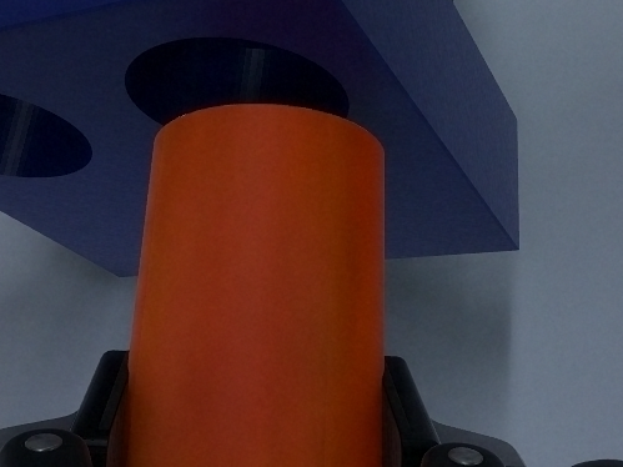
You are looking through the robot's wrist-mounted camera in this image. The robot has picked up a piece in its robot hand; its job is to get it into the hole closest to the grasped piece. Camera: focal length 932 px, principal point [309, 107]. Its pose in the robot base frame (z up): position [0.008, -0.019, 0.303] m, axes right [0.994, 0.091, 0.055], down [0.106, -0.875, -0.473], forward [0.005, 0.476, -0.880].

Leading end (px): [269, 152]
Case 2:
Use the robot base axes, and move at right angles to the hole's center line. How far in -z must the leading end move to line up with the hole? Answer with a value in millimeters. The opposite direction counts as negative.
3
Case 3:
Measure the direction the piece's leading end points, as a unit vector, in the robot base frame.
[-0.06, 1.00, 0.05]
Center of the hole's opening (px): [237, 98]
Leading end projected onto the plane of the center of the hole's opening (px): [276, 96]
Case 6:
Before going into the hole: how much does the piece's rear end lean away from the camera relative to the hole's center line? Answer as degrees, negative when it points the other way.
3
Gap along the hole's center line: 13 mm
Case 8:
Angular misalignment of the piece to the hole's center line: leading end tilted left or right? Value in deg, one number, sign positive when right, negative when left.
-3
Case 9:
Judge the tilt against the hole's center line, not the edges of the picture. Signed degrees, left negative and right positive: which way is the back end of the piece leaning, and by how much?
+3°
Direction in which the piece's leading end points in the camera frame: [0.04, -0.90, 0.43]
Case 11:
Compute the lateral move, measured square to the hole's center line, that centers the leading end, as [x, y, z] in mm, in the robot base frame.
[-8.2, 0.0, -2.6]
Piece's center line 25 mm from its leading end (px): [262, 276]
